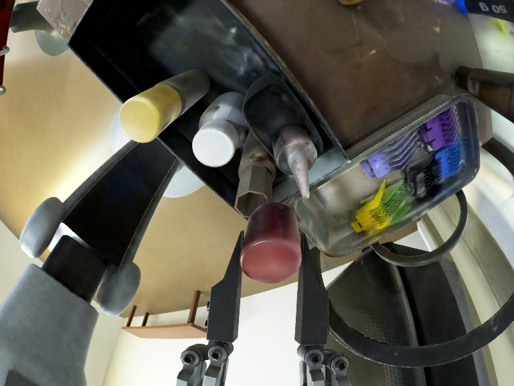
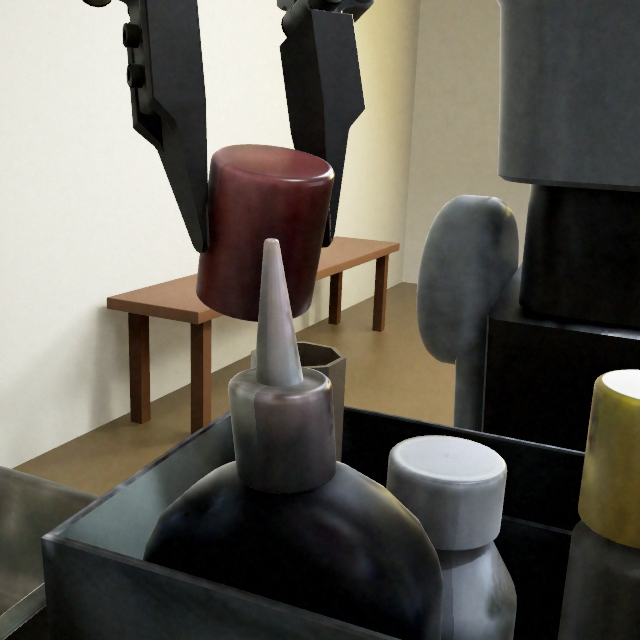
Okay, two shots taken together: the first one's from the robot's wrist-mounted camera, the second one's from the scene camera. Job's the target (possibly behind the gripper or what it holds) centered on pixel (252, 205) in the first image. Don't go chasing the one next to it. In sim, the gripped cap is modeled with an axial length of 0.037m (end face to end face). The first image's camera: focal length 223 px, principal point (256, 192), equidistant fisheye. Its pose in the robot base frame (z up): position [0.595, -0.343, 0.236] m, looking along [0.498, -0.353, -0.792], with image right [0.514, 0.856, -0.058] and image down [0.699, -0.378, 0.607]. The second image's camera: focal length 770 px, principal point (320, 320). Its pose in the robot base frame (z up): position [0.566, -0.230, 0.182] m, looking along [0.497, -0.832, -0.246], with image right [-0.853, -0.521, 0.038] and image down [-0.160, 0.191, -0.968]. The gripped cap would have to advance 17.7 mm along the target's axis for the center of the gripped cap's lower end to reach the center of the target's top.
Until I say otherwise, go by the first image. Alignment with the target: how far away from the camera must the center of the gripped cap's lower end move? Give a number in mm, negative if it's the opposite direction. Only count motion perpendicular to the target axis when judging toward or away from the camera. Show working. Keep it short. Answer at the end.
The first image: leading end at (272, 224), target at (252, 205)
The second image: leading end at (254, 295), target at (298, 354)
Let g be the gap along the axis, d the offset away from the first image's camera, and s the offset to the right in the first image
s ≈ 13.7 mm
In the first image it looks 10.5 mm out along the axis: 0.66 g + 0.75 d - 0.05 s = 10.5
In the second image it looks 15.1 mm out along the axis: 0.96 g + 0.26 d - 0.12 s = 15.1
Solving: g = 17.6 mm, d = -0.6 mm
So: 0.6
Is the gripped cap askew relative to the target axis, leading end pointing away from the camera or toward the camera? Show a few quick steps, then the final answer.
If it were straight, the gripped cap would be seen about 45° from end-on
It's seen about 32° from end-on
Its rear end leans 45 - 32 = 13° toward the camera, so its leading end points away from the camera
So: Away
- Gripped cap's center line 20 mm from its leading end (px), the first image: (272, 243)
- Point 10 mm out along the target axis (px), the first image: (251, 215)
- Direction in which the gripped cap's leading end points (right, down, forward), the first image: [0.06, -0.41, 0.91]
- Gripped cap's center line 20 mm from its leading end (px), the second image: (263, 224)
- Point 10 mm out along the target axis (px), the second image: (299, 319)
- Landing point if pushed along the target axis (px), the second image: (253, 359)
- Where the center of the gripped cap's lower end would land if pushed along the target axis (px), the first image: (272, 206)
